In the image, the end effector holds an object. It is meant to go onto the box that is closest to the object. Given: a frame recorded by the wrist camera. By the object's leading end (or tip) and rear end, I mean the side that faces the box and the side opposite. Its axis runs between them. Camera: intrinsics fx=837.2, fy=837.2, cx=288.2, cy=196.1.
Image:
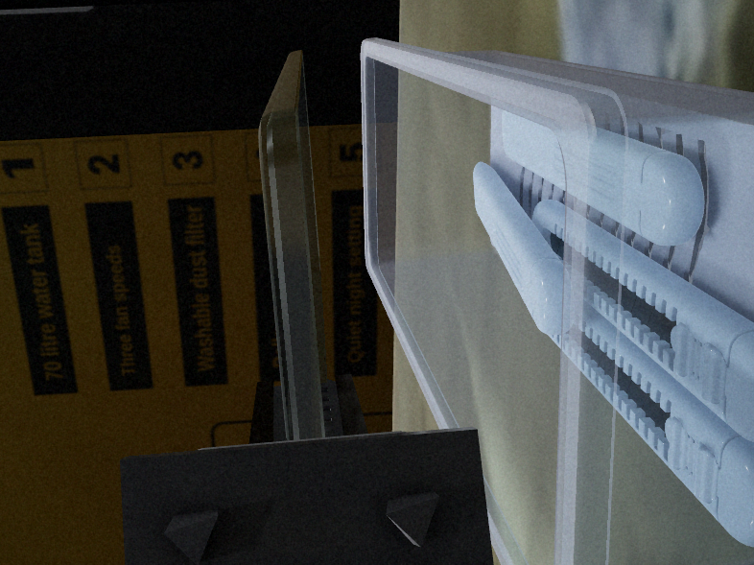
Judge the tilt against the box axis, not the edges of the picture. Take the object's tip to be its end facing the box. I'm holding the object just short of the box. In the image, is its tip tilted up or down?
Up

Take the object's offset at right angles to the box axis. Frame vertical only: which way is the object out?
Toward the top

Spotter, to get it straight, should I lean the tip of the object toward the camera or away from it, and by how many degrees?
Away from the camera, 4°
